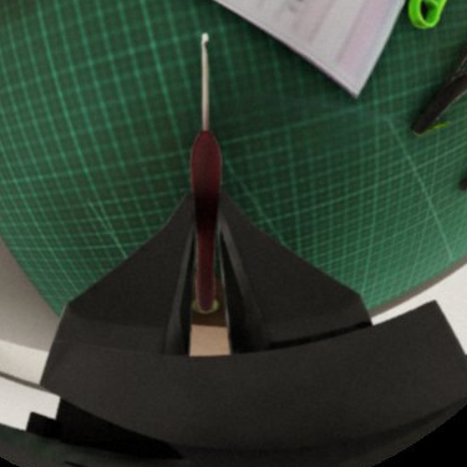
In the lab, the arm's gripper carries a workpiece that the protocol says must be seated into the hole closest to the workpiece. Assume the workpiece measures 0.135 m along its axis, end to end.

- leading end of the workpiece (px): (205, 309)
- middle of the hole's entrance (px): (205, 304)
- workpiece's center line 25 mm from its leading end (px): (205, 279)
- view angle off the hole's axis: 36°
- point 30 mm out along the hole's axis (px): (206, 270)
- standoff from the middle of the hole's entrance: 2.9 mm
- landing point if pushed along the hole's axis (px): (205, 312)
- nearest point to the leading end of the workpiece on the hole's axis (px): (205, 302)
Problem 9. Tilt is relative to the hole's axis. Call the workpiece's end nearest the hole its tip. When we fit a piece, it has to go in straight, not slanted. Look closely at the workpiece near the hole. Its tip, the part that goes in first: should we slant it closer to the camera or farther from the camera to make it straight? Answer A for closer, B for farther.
B
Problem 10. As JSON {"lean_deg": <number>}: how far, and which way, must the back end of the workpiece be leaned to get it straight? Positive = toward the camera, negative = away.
{"lean_deg": 3}
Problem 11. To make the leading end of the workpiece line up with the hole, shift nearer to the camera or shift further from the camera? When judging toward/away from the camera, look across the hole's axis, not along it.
further
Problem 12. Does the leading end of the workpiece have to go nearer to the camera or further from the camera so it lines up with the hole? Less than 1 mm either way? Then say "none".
further
